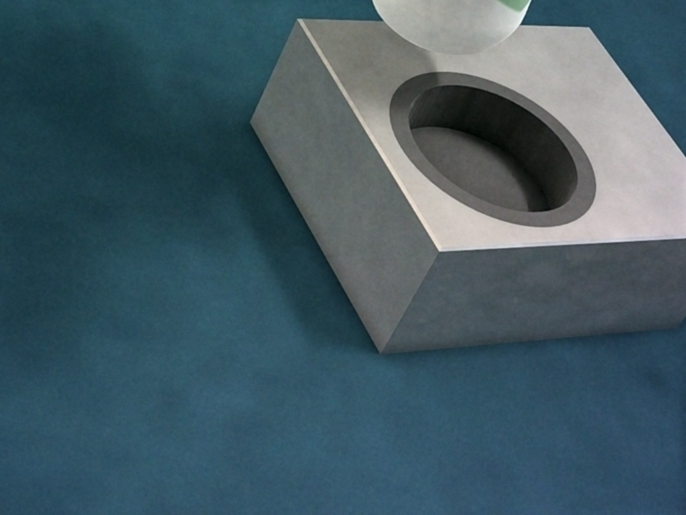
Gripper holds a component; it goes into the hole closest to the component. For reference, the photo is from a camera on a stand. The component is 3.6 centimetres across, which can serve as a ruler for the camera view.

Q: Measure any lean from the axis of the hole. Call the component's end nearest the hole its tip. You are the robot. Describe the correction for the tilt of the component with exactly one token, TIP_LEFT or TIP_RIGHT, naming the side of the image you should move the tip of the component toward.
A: TIP_LEFT

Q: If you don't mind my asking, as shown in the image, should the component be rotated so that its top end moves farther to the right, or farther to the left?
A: Its top end should move 4.9° farther to the right.

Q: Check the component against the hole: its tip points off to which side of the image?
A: Right

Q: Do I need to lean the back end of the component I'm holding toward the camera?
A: Yes.

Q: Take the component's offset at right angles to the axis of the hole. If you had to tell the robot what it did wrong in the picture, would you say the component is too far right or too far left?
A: I'd say it's too far left.

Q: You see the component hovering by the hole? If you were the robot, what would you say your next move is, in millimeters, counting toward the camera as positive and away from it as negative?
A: +12.6 mm

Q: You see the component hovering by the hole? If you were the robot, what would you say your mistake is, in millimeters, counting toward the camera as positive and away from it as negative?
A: -12.6 mm
